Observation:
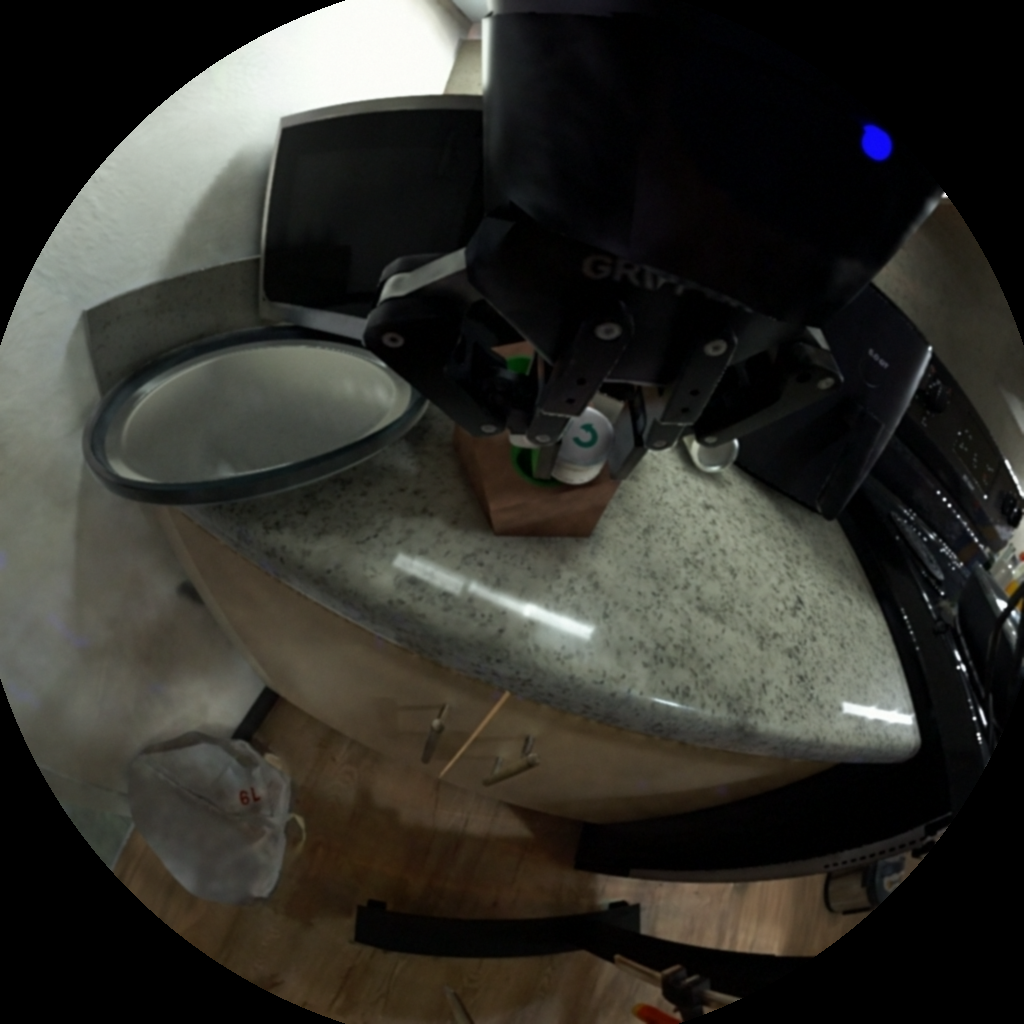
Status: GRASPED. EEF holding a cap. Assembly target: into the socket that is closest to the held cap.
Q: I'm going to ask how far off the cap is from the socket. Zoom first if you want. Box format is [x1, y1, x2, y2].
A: [480, 380, 660, 560]
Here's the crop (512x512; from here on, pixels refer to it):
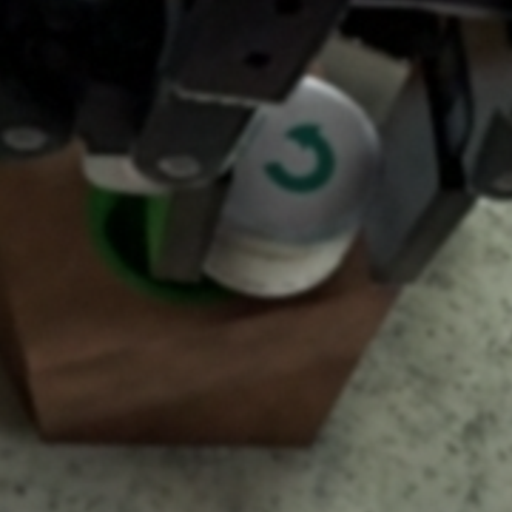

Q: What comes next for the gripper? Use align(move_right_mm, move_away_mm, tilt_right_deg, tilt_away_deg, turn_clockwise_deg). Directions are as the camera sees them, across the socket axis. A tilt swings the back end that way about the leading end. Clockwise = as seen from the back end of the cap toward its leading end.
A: align(-12.2, 1.6, -4, 5, 0)
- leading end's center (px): (263, 211)
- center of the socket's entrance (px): (191, 209)
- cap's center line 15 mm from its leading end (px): (279, 175)
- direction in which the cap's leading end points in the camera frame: [-0.02, 0.23, 0.97]
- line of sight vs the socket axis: 28 degrees
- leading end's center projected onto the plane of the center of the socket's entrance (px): (258, 230)
